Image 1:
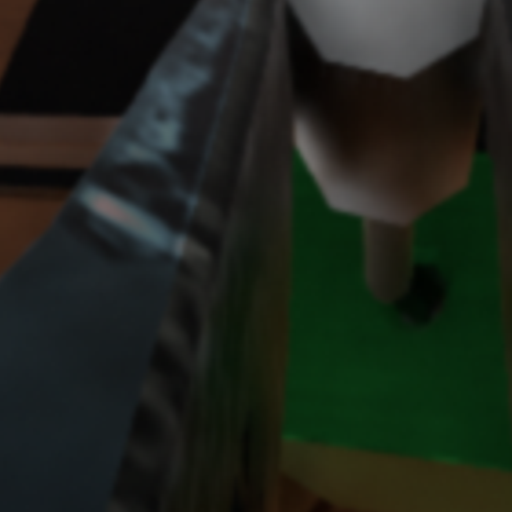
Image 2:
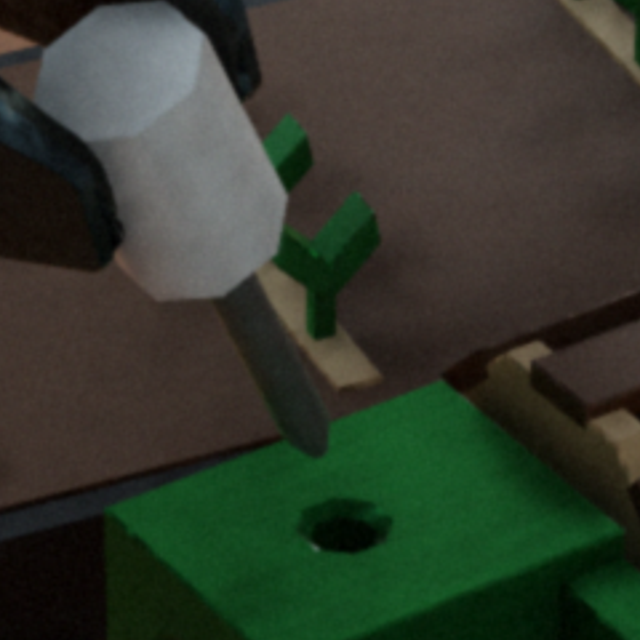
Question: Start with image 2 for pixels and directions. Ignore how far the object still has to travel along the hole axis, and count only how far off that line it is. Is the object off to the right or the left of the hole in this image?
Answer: The left

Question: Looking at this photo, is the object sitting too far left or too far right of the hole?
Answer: It's sitting too far left.

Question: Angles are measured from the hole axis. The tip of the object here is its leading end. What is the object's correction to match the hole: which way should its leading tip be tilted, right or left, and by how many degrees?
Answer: Left, 17 degrees

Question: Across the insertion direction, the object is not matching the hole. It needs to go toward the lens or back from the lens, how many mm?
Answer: Toward the lens, 1.8 mm.

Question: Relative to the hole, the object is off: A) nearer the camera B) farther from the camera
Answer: B

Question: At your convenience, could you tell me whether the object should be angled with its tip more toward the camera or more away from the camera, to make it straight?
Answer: Toward
